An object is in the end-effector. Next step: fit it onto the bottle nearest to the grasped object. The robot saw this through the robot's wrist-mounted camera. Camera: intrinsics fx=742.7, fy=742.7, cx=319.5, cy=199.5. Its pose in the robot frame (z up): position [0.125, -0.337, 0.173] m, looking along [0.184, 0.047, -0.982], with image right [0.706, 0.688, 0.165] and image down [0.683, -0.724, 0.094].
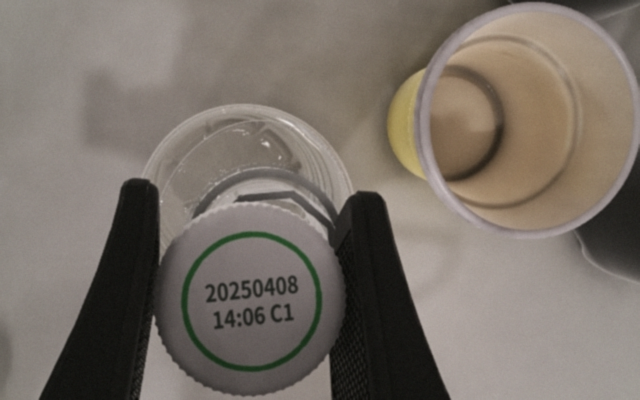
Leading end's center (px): [246, 290]
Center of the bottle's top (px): [272, 258]
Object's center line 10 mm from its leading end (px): [250, 298]
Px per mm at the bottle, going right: 5.5
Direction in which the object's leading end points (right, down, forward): [-0.17, -0.01, 0.99]

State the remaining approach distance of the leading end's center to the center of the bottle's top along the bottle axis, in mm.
Can't tell exactly when looking along the axis: probably 1 to 16 mm. A side view would help.
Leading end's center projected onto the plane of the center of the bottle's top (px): [245, 286]
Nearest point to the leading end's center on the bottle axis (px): [274, 261]

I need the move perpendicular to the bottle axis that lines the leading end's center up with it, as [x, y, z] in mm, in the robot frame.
[0.2, 7.1, 0.0]

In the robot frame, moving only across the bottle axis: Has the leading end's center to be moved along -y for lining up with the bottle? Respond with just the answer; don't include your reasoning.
No

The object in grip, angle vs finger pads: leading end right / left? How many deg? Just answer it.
0.1 deg left

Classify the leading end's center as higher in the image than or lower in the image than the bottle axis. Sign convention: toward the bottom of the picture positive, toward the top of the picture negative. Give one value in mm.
+5

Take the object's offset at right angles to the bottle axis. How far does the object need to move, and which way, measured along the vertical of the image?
5 mm toward the top

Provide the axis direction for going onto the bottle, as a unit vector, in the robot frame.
[0.00, 0.00, -1.00]

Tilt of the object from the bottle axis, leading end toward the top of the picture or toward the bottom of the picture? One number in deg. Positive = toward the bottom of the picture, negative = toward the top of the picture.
+4.9

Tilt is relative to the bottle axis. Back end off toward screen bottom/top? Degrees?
Toward screen top, 4.9°
